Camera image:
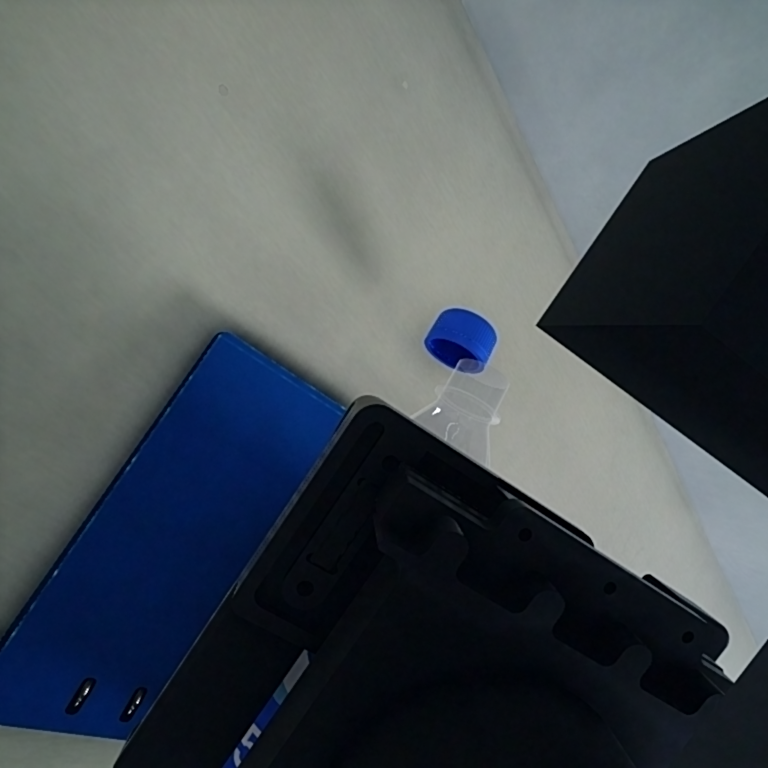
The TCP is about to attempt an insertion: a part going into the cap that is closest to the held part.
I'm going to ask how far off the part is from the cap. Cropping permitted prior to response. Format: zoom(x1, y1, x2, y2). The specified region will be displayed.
zoom(340, 300, 570, 530)
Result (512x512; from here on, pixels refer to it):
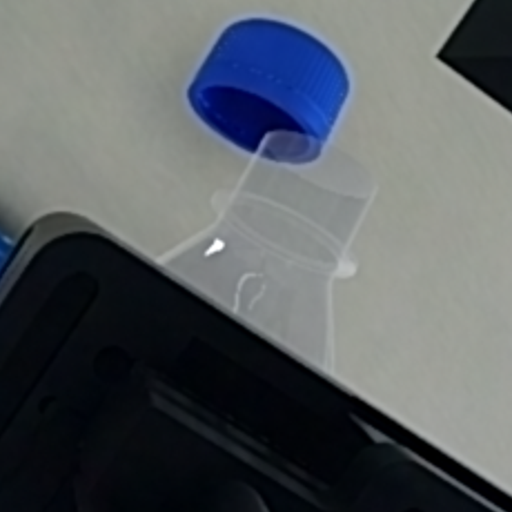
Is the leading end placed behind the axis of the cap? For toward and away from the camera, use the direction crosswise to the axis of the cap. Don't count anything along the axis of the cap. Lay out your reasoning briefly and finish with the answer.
Leading end at [319, 164], cap at [252, 122]
Gap along the axis ≈ 3.4 mm
Pushed straight in, it lands at [326, 151]
Its miss has a component of 7.1 px toward the viewer
Scale that way ≈ 1.96 px/mm
Offset = 7.1 / 1.96 = 3.6 mm
Answer: No
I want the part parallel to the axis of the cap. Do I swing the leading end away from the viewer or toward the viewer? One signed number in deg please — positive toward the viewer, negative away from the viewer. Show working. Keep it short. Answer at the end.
If it were straight, the part would be seen about 67° from end-on
It's seen about 70° from end-on
Its tail end leans 70 - 67 = 3° away from the viewer, so its leading end points toward the viewer
Answer: -3
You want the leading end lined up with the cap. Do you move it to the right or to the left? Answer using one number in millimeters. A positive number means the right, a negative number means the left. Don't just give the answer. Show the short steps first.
Leading end at [319, 164], cap at [252, 122]
Gap along the axis ≈ 3.4 mm
Pushed straight in, it lands at [326, 151]
Its miss has a component of 78.6 px to the right
Scale that way ≈ 4.8 px/mm
Offset = 78.6 / 4.8 = 16.4 mm
Answer: -16.4
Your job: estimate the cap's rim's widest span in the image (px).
123
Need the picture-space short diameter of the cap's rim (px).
50
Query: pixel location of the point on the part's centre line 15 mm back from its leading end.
[286, 226]
